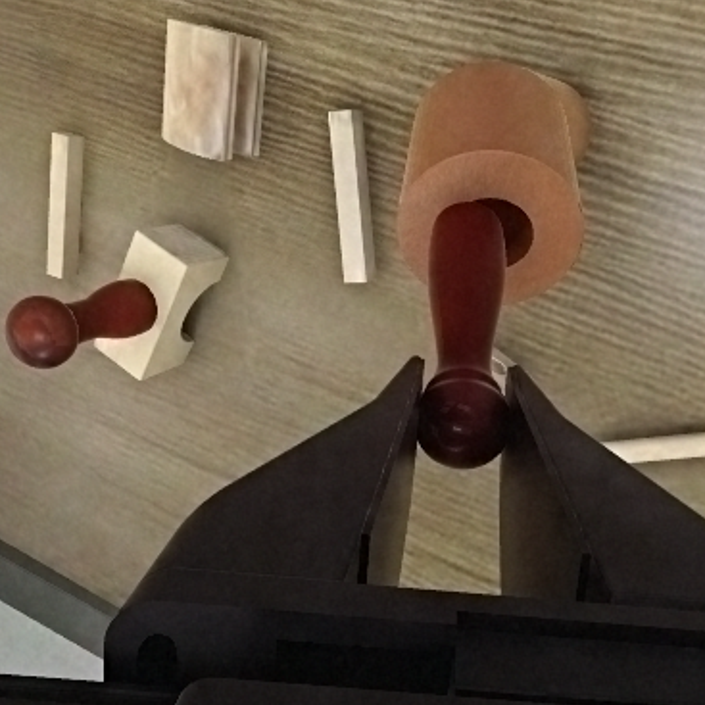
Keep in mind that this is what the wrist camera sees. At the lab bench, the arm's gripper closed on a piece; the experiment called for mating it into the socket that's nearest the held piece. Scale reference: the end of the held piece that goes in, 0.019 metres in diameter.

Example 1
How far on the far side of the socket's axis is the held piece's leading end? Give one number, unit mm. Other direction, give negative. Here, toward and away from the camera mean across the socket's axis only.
-2.6

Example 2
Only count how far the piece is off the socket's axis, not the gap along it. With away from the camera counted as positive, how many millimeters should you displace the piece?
2.6 mm

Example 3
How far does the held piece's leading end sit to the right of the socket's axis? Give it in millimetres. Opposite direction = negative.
-5.7

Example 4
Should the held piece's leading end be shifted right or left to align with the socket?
Right
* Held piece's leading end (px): (467,229)
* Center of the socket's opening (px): (489,235)
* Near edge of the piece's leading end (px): (467,200)
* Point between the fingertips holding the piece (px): (467,390)
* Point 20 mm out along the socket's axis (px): (489,283)
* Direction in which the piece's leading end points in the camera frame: [0.03, -0.64, 0.77]
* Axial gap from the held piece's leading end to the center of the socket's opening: 1.4 mm
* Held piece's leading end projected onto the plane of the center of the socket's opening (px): (467,226)
